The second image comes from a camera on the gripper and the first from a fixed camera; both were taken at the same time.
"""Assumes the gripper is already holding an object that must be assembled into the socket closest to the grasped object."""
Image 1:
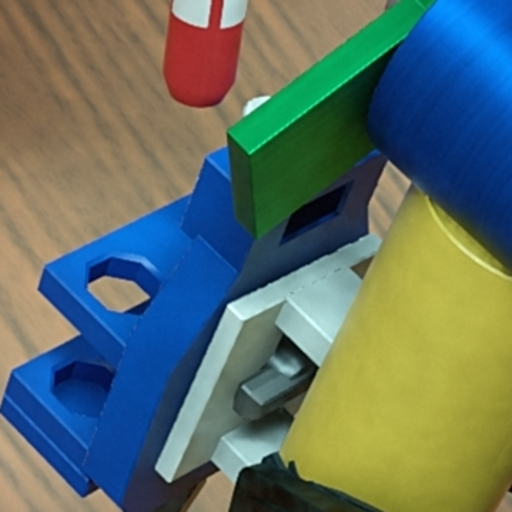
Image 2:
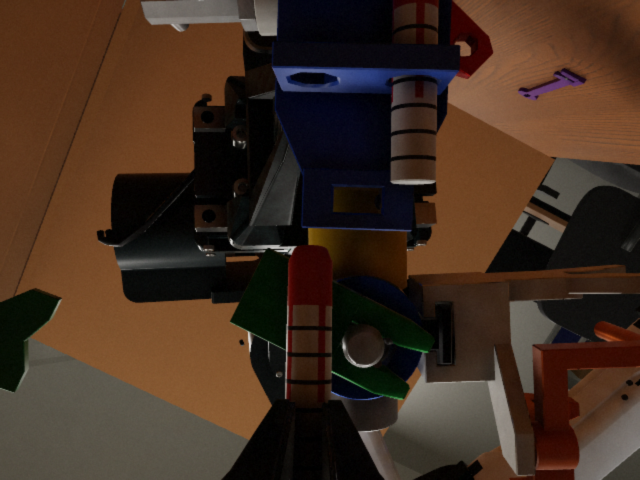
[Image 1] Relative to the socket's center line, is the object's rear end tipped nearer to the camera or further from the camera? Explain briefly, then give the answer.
If it were straight, the object would be seen about 50° from end-on
It's seen about 59° from end-on
Its rear end leans 59 - 50 = 9° further from the camera, so its leading end points nearer to the camera
=> Further
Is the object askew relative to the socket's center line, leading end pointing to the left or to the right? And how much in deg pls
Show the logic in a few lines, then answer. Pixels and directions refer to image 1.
Leading end at (196, 94)
10 mm back along its center line: (205, 23)
If it were straight, that would be at (218, 33)
The difference has a component of 15.8 px to the left
At about 8.44 px/mm, that's 15.8 / 8.44 = 1.9 mm
Its rear end leans asin(1.9 / 10) = 11° that way, so its leading end points to the right
=> Right, 11 degrees
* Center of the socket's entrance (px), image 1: (125, 283)
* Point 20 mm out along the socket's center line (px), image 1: (165, 175)
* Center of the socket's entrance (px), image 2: (313, 79)
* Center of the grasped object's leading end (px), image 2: (310, 247)
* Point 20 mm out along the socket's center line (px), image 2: (311, 178)
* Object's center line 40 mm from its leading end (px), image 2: (307, 454)
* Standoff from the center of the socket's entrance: 34.1 mm
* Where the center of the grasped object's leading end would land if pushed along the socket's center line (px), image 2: (313, 80)
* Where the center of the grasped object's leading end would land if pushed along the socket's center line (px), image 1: (126, 283)
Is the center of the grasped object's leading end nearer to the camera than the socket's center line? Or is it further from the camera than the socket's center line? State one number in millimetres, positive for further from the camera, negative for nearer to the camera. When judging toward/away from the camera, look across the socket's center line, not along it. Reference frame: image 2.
0.1
